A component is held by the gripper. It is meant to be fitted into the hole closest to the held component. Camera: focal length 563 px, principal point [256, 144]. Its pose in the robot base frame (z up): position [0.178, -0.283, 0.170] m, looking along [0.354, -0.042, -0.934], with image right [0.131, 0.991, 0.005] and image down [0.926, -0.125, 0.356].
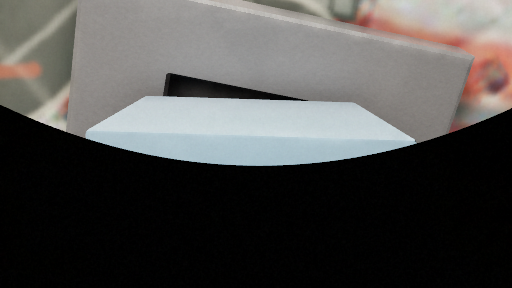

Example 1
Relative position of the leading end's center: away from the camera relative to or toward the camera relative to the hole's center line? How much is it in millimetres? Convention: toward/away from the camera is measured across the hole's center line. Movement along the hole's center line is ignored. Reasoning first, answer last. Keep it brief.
Leading end at [247, 202], hole at [249, 188]
Gap along the axis ≈ 8.3 mm
Pushed straight in, it lands at [247, 190]
Its miss has a component of 1.8 px away from the camera
Scale that way ≈ 2.97 px/mm
Offset = 1.8 / 2.97 = 0.6 mm
Answer: Away, 0.6 mm
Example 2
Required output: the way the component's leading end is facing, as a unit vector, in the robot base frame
[0.17, -0.03, -0.98]
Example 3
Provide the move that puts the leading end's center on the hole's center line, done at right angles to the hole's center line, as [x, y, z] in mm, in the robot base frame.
[-0.5, 0.7, 0.0]
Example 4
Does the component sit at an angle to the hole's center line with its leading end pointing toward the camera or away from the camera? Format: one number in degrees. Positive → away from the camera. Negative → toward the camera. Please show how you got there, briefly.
If it were straight, the component would be seen about 27° from end-on
It's seen about 17° from end-on
Its back end leans 27 - 17 = 10° toward the camera, so its leading end points away from the camera
Answer: 10
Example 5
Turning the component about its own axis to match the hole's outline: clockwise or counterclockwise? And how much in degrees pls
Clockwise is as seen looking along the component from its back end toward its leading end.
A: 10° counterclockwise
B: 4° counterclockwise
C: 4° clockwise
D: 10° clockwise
D
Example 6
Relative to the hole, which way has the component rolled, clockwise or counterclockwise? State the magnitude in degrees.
Counterclockwise, 10°
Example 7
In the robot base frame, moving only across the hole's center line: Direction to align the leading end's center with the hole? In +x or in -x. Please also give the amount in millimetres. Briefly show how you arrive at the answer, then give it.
Move right ≈ 0.7 mm, along [0.15, 0.99, 0.00]
Move away from the camera ≈ -0.6 mm, along [0.99, -0.15, 0.00]
x: 0.7 × 0.15 + -0.6 × 0.99 = -0.5 mm
Answer: -x, 0.5 mm
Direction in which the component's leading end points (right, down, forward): [-0.01, -0.19, 0.98]
